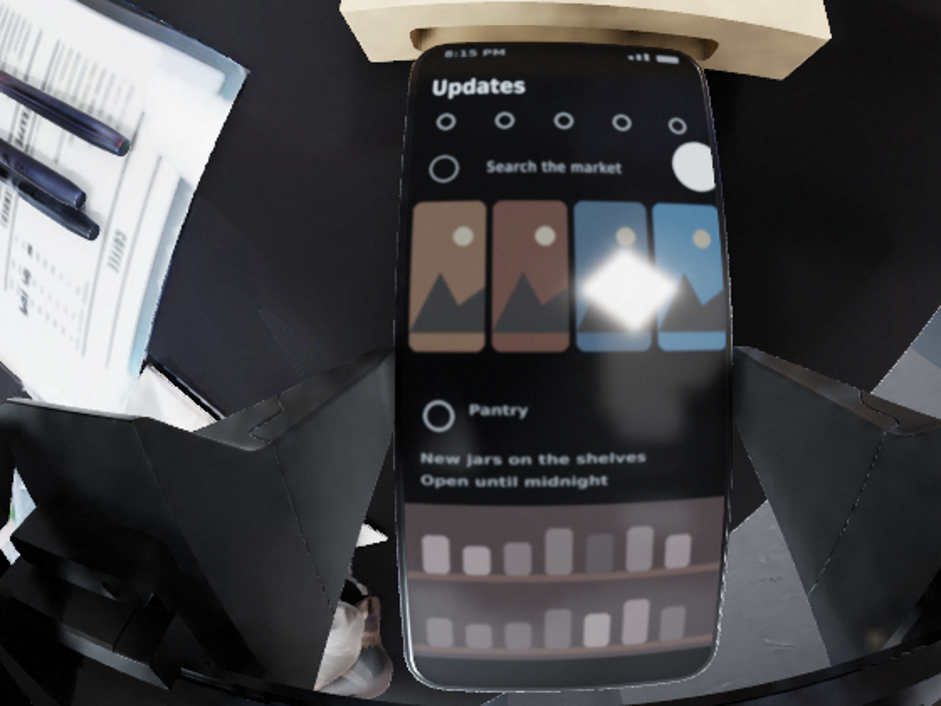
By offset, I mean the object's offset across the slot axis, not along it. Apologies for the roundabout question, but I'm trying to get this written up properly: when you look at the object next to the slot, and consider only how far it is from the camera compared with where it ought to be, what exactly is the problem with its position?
It's too far from the camera
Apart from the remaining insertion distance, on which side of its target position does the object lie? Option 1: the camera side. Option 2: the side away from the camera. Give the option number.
2
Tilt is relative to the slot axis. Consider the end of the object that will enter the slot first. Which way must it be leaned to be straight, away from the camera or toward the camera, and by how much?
Toward the camera, 7°
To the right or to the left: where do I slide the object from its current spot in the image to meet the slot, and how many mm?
To the right, 1.9 mm
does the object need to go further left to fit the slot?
no
